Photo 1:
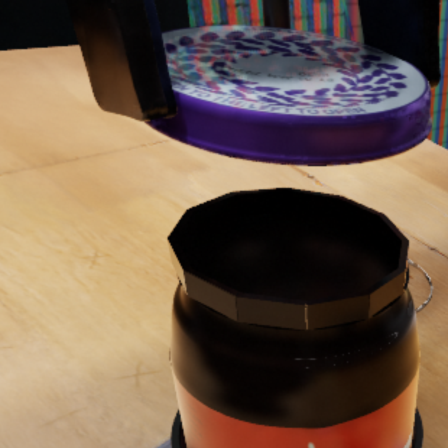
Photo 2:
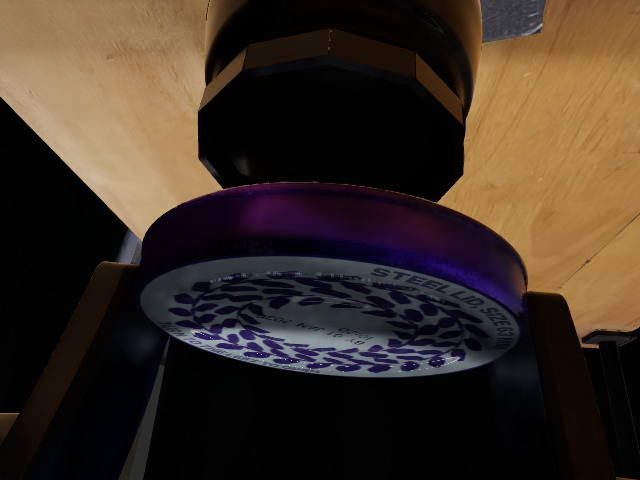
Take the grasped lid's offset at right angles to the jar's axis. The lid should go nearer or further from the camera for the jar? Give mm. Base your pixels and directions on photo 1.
Nearer, 5.2 mm.
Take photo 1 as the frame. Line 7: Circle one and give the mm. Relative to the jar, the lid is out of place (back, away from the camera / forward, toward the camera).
Back, away from the camera, 5.2 mm
